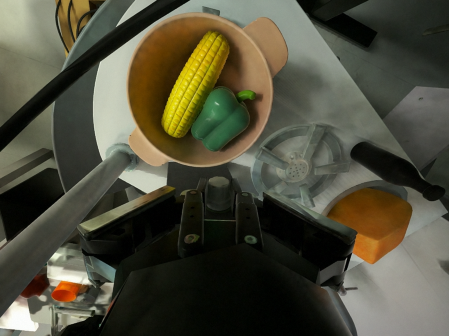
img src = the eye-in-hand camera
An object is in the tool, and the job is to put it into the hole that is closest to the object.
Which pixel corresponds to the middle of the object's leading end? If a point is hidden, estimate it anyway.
(218, 202)
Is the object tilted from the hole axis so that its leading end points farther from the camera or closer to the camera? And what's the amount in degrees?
Closer, 1°
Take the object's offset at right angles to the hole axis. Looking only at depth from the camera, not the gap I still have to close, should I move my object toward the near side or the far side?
Toward the far side.
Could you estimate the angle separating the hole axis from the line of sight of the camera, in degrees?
51°
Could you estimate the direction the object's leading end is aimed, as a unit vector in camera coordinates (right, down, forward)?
[-0.02, 0.89, 0.46]
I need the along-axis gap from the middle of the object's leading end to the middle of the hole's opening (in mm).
2.4 mm
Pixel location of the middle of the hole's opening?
(218, 201)
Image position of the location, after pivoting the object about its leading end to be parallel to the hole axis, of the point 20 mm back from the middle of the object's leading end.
(220, 185)
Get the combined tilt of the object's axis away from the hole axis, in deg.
3°
